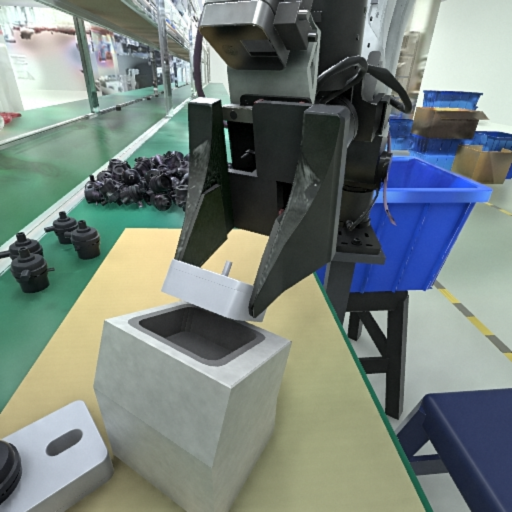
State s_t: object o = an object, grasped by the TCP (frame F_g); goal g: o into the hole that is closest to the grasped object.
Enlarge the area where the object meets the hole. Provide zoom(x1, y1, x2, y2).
zoom(100, 190, 340, 430)
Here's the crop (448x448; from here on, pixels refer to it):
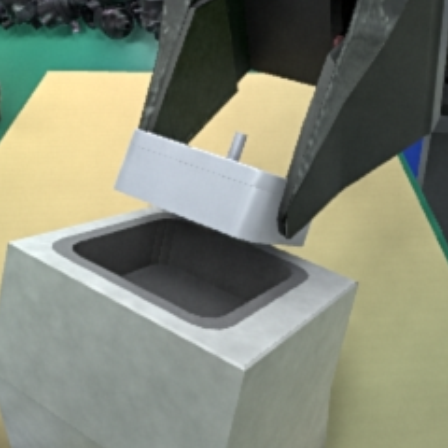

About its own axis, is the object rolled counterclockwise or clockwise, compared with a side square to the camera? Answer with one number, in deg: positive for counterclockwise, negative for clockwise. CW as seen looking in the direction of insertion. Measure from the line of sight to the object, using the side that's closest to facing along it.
-28.8

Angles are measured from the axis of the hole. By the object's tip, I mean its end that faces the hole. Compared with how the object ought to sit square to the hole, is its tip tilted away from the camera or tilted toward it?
Toward it

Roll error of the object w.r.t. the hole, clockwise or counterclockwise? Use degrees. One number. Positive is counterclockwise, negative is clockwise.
0.7

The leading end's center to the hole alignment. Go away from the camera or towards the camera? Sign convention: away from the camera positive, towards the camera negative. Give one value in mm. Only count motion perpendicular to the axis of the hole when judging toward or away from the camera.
-16.0

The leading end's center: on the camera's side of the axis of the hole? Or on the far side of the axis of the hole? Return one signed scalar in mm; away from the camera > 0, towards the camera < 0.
16.0

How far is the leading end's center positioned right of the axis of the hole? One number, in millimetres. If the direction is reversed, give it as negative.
5.0

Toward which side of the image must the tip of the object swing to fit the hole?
Right

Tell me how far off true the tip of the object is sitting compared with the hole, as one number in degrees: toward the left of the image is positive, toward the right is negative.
6.6°

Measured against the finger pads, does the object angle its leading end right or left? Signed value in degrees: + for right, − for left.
0.3
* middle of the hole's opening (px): (187, 260)
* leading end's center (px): (212, 218)
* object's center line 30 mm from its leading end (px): (240, 136)
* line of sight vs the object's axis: 84.7 degrees
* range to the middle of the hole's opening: 20.5 cm
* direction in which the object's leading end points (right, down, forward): [-0.32, 0.94, -0.09]
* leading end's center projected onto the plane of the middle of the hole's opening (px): (206, 244)
